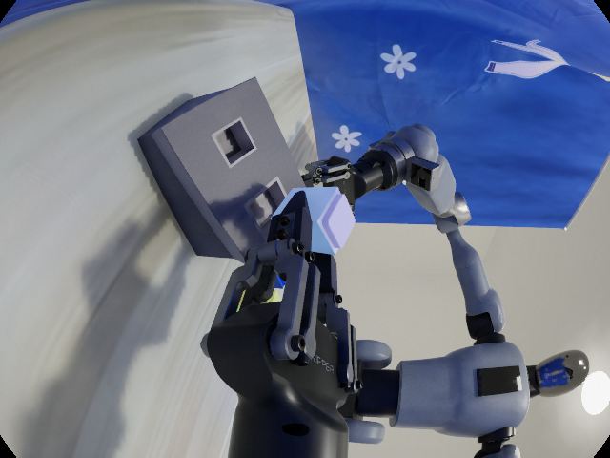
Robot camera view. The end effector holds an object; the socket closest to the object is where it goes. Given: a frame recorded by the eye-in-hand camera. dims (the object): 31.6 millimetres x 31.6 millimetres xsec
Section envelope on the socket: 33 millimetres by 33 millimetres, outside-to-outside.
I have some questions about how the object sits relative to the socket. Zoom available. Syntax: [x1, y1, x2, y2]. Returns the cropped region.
[210, 140, 350, 280]
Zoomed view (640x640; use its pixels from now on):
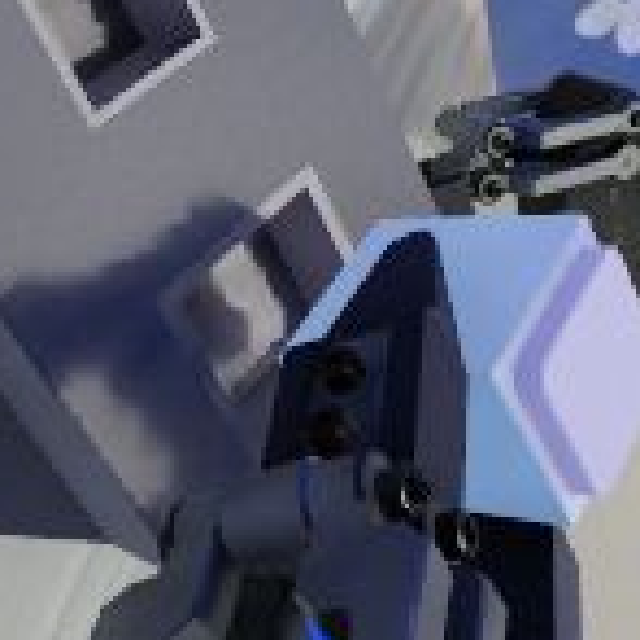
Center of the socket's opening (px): [283, 318]
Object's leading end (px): [374, 357]
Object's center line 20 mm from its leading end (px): [475, 364]
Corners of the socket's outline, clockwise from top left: [172, 302], [306, 186], [380, 333], [262, 451]
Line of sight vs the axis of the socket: 38°
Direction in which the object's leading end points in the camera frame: [-0.79, -0.07, 0.61]
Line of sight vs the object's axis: 49°
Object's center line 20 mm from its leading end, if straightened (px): [465, 377]
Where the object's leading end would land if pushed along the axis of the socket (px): [288, 339]

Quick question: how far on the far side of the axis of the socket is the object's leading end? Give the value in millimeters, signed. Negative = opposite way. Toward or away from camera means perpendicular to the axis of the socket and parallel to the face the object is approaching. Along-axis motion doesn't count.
+2.1

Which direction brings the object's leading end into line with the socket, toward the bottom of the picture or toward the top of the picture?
Up

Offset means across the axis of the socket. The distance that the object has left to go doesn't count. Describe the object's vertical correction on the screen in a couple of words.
Move it up

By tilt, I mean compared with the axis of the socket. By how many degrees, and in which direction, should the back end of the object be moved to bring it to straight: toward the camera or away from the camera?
6°, toward the camera

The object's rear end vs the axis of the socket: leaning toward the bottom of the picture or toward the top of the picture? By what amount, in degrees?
6° up

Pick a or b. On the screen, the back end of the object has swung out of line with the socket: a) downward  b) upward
b

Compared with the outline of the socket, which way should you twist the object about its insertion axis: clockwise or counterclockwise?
Twist it clockwise.

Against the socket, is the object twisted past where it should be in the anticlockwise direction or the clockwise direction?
anticlockwise
